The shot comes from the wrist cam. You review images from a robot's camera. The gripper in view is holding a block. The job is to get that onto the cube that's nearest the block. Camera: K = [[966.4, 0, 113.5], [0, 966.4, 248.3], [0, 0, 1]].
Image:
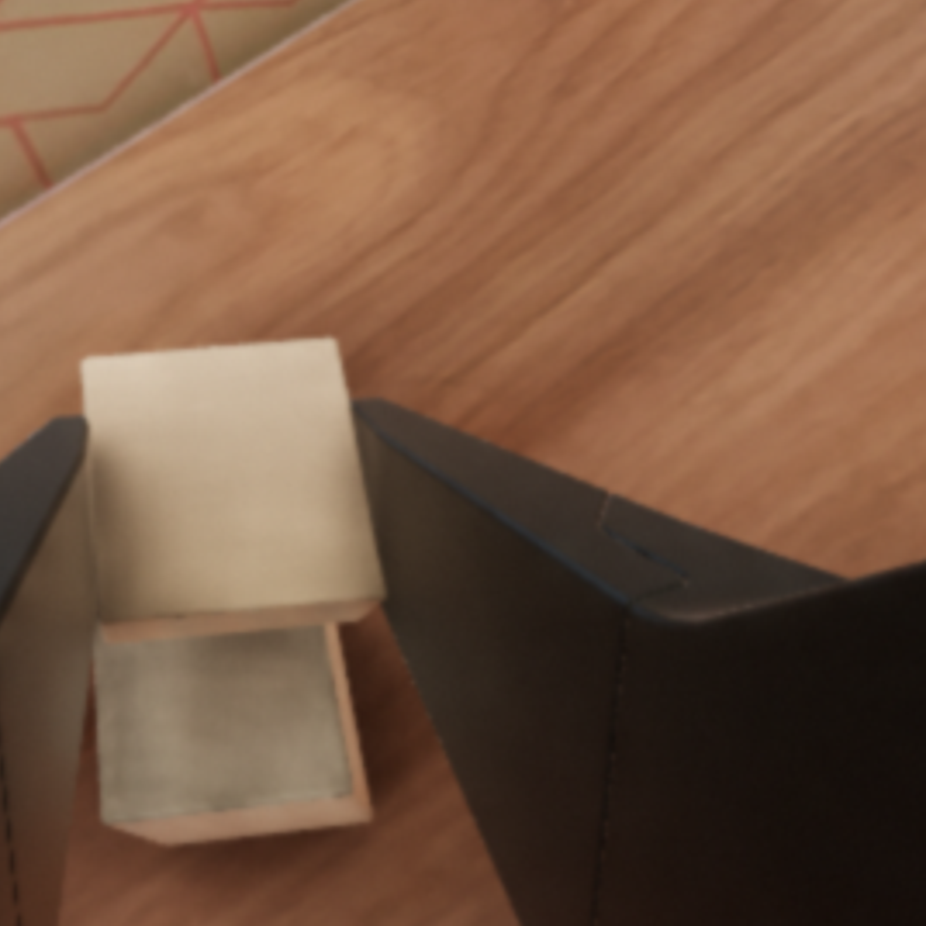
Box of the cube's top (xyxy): [87, 533, 356, 825]
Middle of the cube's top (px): (208, 671)
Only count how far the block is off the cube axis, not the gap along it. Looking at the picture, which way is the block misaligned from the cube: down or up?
Up
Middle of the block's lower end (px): (216, 507)
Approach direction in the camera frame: [0.26, 0.56, 0.79]
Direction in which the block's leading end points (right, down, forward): [0.03, 0.49, 0.87]
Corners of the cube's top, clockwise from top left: (87, 566), (307, 533), (356, 800), (98, 825)
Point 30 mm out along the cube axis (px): (150, 603)
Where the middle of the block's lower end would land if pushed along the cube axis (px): (230, 535)
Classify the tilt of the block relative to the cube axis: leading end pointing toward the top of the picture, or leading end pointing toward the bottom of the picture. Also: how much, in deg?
Up, 6°
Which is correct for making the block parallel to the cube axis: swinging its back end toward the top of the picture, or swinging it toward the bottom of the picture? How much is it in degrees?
Up, 6°
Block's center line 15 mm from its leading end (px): (225, 471)
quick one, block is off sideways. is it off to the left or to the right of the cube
to the right
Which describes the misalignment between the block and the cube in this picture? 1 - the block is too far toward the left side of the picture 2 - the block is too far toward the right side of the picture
2
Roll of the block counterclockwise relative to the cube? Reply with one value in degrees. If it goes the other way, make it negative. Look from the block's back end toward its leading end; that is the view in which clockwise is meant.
0
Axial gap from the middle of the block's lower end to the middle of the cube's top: 10 mm
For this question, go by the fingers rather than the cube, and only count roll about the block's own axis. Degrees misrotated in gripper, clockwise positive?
-2°
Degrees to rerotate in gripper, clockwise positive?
+2°
